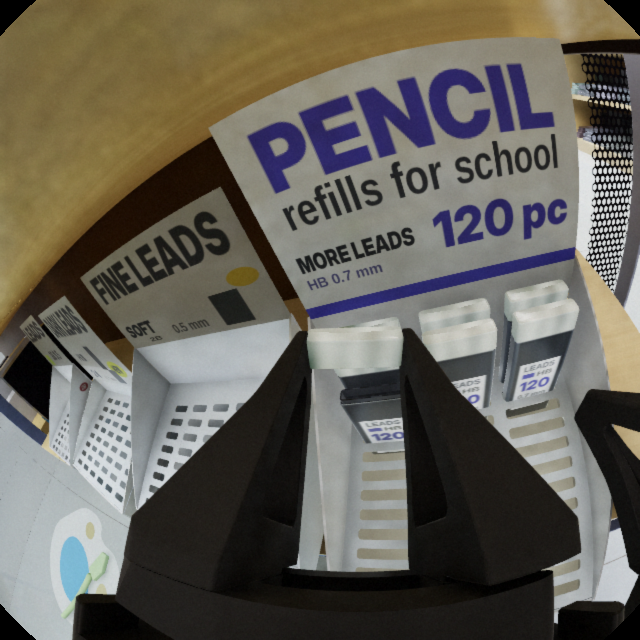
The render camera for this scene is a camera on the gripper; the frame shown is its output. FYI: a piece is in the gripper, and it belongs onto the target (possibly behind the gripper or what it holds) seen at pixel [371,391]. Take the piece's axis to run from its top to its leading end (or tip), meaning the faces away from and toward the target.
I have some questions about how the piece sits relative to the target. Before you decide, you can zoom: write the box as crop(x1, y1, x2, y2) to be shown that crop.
crop(280, 310, 450, 480)
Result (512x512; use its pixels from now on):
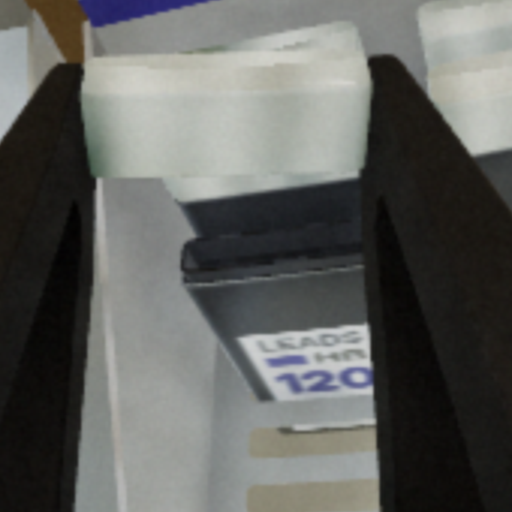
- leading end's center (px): (226, 155)
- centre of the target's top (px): (276, 245)
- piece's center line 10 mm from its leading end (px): (224, 84)
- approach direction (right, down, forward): [0.37, 0.72, 0.59]
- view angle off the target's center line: 37°
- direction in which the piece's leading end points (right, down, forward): [0.09, 0.86, 0.50]
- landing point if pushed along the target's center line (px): (290, 296)
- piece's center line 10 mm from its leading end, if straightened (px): (200, 98)
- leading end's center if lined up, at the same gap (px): (212, 101)

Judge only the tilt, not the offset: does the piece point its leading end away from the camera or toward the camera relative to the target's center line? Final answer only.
toward

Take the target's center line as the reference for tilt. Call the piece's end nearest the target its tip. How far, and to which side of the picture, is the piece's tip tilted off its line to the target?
18° to the left

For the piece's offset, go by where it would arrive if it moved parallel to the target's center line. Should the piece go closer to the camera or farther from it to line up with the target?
Farther

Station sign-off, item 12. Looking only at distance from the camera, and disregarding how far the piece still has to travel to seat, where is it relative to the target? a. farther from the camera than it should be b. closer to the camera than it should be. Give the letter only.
b

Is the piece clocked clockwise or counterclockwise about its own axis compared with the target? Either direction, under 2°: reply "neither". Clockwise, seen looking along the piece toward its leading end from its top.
counterclockwise

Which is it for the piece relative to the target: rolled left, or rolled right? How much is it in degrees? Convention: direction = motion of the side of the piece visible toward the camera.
right, 6°
